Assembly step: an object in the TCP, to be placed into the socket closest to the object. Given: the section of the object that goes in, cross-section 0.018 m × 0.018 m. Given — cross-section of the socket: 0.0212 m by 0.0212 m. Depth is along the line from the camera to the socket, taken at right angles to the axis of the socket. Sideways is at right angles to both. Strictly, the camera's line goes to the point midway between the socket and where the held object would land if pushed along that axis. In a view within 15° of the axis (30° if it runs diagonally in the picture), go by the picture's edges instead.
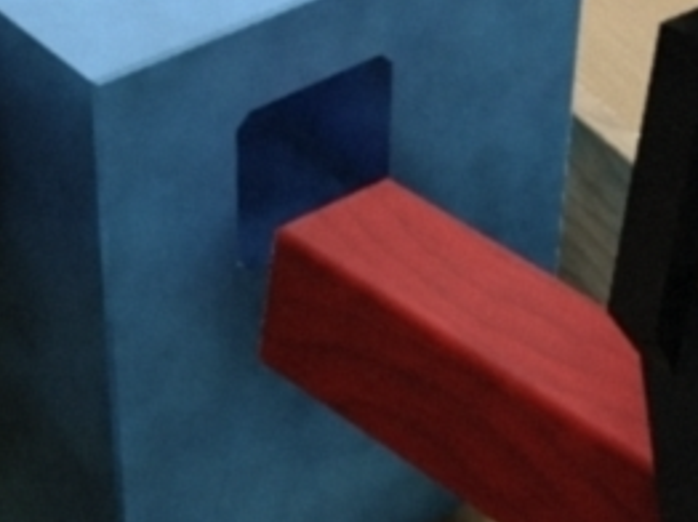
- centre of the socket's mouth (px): (316, 162)
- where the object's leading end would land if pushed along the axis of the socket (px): (280, 235)

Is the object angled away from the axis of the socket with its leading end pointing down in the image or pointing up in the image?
down

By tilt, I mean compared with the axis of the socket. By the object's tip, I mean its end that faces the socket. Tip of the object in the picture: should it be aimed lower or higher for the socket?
higher

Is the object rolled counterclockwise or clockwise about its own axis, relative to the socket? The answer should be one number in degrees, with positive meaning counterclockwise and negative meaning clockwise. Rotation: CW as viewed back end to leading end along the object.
-8

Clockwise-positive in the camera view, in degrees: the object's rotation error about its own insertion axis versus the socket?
8°
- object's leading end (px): (318, 264)

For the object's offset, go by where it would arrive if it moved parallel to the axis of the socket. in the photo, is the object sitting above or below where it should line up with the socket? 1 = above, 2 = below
2

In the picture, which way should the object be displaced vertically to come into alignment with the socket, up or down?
Up
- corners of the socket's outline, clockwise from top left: (235, 117), (393, 48), (387, 202), (238, 277)
